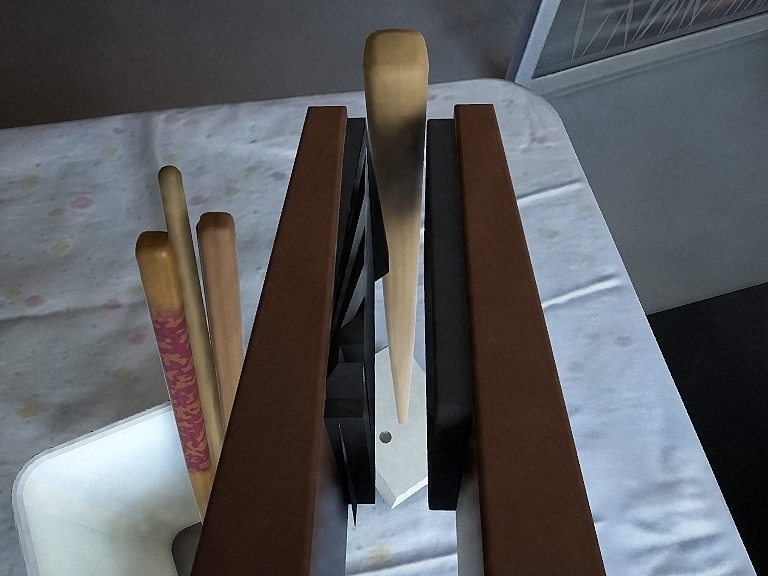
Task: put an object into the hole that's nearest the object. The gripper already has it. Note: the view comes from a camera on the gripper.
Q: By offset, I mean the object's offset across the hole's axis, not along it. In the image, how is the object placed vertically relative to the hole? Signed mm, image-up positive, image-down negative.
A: +3.5 mm
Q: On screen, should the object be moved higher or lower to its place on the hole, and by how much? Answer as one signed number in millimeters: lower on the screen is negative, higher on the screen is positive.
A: -3.5 mm
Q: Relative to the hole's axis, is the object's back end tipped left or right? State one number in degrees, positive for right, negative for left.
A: -6
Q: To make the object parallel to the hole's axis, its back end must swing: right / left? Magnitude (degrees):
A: 6° right
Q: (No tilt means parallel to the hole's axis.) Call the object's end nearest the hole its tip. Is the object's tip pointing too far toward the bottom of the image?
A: No
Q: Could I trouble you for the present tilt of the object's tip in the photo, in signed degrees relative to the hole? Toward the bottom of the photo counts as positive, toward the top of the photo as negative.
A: -6°
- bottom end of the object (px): (402, 420)
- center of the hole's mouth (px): (385, 437)
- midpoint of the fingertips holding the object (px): (401, 194)
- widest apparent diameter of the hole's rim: 13 px
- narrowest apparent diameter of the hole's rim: 12 px
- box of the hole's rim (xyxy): [379, 431, 391, 443]
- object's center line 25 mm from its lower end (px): (402, 411)
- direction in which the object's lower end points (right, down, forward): [0.03, 0.35, 0.94]
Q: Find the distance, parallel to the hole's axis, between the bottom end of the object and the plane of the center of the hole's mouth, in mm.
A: Can't tell exactly when looking along the axis: about 12 to 45 mm. A side view would settle it.
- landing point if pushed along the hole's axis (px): (399, 430)
